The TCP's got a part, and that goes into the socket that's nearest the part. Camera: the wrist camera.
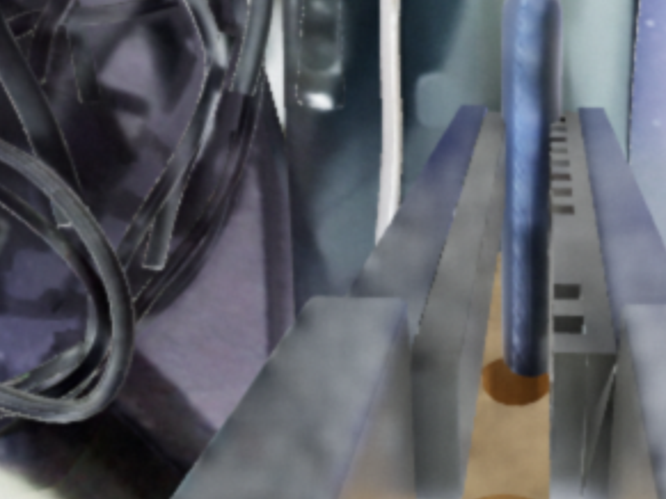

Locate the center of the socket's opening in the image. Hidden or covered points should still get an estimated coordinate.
(517, 379)

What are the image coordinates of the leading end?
(530, 357)

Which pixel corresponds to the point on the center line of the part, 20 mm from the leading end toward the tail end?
(531, 222)

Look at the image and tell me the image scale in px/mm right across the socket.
7.4

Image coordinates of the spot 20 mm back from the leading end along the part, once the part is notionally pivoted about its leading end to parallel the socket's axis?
(532, 219)

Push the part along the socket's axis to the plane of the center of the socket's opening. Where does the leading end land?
(530, 363)

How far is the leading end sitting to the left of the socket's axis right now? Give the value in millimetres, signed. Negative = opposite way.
-1.8

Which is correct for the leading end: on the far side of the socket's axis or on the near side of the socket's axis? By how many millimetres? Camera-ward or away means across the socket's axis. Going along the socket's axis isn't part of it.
4.7 mm to the far side

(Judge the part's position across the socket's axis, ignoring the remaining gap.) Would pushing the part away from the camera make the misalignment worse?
Yes

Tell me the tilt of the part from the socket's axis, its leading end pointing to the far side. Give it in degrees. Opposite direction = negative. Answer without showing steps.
4
